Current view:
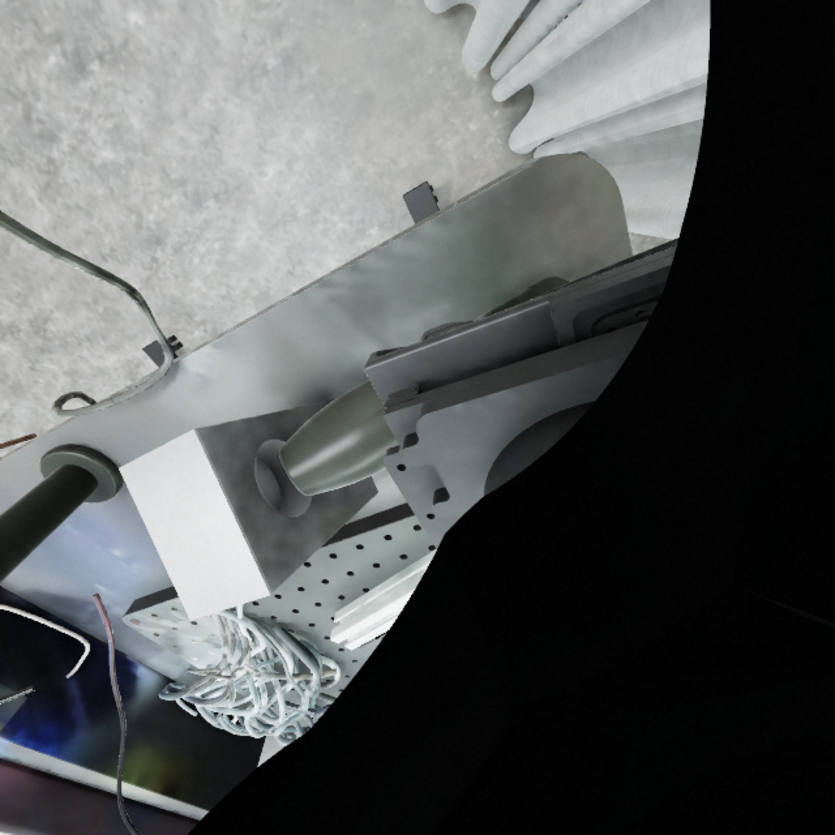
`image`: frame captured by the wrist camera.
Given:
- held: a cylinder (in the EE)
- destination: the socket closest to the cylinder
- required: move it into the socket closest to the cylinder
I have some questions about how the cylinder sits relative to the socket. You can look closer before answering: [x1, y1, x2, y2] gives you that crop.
[190, 360, 410, 580]
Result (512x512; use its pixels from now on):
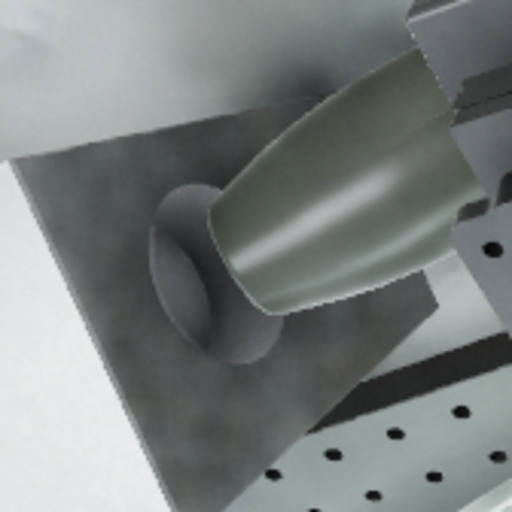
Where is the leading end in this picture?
(240, 261)
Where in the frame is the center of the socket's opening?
(222, 271)
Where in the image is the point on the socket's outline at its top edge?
(185, 184)
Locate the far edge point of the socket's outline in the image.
(274, 249)
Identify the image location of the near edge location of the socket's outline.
(159, 298)
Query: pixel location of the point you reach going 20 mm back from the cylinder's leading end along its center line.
(332, 208)
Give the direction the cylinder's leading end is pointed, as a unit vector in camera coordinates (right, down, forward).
[-0.86, 0.50, -0.10]
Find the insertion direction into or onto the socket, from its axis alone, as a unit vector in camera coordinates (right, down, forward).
[-0.88, 0.38, 0.29]
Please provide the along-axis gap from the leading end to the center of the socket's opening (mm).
4.8
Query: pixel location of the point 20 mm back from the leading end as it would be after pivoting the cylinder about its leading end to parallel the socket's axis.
(325, 225)
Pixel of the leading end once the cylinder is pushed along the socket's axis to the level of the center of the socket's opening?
(220, 270)
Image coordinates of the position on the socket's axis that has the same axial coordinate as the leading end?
(242, 263)
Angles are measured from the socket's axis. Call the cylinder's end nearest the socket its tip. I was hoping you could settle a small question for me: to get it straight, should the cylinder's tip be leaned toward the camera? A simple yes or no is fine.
No
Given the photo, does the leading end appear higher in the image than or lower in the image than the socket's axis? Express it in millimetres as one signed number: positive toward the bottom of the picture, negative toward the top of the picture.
-0.4
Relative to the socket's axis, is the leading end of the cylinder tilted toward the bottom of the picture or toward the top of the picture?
Down
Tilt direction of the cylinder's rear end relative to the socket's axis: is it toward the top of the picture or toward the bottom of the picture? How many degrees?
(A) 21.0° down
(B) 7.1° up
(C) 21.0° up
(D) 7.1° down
B
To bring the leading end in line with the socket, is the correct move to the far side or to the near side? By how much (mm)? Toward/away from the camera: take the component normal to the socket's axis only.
0.3 mm to the far side
